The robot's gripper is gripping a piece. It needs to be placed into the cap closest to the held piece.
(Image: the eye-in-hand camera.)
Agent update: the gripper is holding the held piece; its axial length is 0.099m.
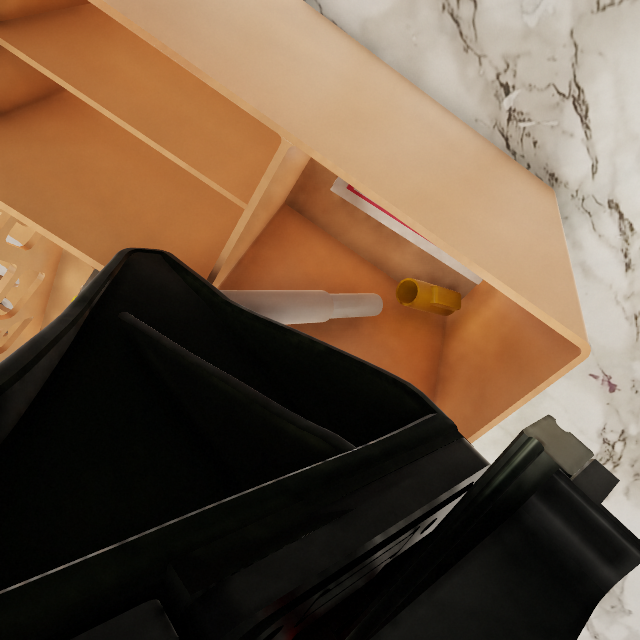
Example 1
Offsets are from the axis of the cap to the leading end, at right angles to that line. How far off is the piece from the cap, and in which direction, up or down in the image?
7.1 mm down

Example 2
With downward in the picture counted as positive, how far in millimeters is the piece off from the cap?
+7.1 mm

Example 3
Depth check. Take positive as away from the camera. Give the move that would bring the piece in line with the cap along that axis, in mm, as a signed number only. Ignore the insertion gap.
-3.4

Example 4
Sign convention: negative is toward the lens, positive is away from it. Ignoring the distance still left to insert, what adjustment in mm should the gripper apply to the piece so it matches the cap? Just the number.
-3.4

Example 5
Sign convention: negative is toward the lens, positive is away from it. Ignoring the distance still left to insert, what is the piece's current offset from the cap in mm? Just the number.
3.4

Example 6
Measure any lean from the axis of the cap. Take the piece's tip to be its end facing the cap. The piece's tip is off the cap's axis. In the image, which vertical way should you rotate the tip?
Down
